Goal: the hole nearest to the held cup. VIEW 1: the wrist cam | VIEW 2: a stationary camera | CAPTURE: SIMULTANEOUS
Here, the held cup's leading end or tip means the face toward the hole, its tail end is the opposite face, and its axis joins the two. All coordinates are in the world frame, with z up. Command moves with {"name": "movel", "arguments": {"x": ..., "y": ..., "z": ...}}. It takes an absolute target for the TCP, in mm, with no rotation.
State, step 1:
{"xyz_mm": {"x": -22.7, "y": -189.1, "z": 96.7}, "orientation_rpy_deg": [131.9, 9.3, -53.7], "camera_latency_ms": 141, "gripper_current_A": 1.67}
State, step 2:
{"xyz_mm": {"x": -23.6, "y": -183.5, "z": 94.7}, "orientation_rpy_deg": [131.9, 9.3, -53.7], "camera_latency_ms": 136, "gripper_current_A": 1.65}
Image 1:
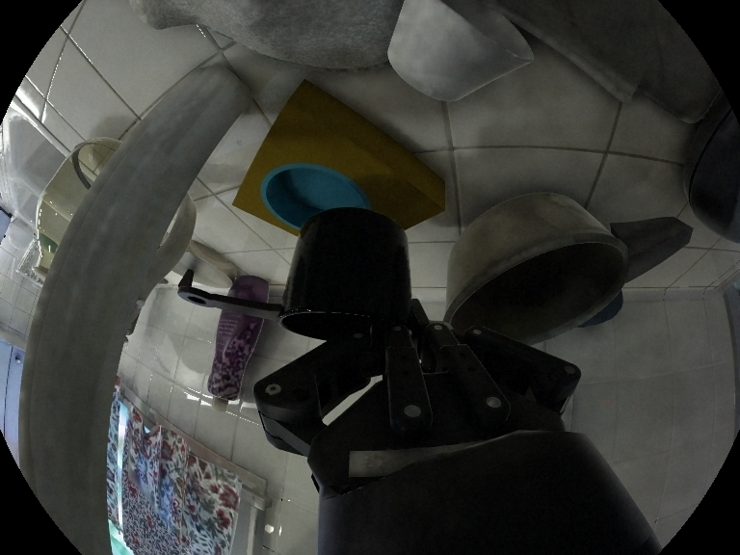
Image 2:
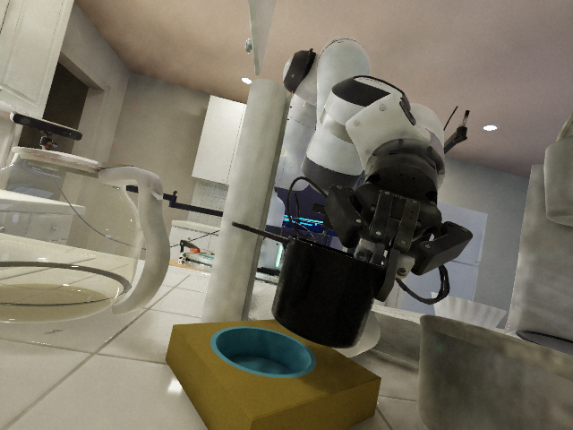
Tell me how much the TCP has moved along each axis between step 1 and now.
{"x": -0.9, "y": 5.6, "z": -2.0}
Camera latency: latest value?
136 ms
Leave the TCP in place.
{"name": "movel", "arguments": {"x": -23.6, "y": -183.5, "z": 94.7}}
